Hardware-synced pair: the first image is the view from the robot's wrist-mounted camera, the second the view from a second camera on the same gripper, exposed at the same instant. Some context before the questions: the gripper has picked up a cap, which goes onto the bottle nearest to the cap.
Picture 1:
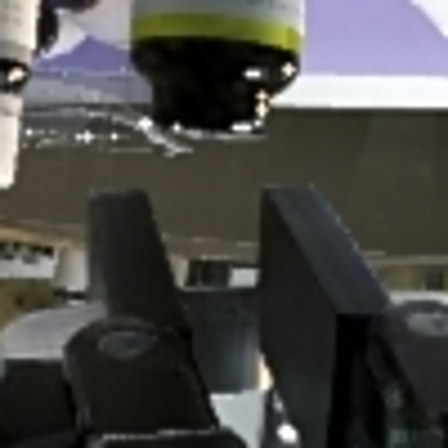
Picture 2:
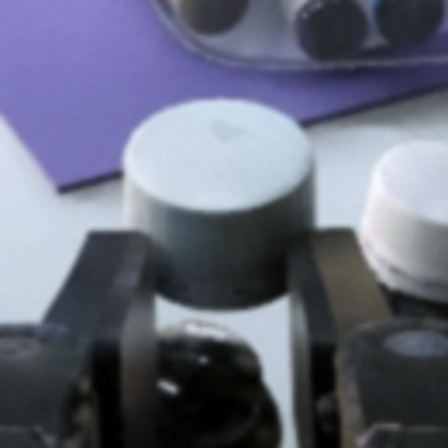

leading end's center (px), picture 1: [191, 287]
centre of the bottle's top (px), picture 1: [208, 132]
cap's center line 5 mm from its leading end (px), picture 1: [192, 325]
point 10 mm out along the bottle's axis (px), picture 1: [202, 206]
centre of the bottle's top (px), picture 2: [199, 367]
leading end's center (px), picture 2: [221, 247]
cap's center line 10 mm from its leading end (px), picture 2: [219, 177]
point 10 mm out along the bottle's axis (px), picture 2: [206, 307]
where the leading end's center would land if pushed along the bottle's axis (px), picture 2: [204, 378]
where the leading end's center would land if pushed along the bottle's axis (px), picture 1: [205, 130]
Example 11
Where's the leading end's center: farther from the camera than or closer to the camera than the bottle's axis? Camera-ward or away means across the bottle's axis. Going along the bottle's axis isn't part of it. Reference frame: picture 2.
closer
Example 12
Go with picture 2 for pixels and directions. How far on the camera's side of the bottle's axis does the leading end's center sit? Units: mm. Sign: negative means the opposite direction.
1.7
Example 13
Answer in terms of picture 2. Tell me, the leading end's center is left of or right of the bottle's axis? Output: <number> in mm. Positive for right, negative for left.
0.8
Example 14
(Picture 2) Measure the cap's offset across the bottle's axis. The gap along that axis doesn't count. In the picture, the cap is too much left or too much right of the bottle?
Too much right
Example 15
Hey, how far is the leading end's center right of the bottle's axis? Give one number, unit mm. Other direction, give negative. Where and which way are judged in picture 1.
-0.4
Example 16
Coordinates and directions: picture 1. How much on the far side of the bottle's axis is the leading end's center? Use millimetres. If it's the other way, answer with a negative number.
-1.9
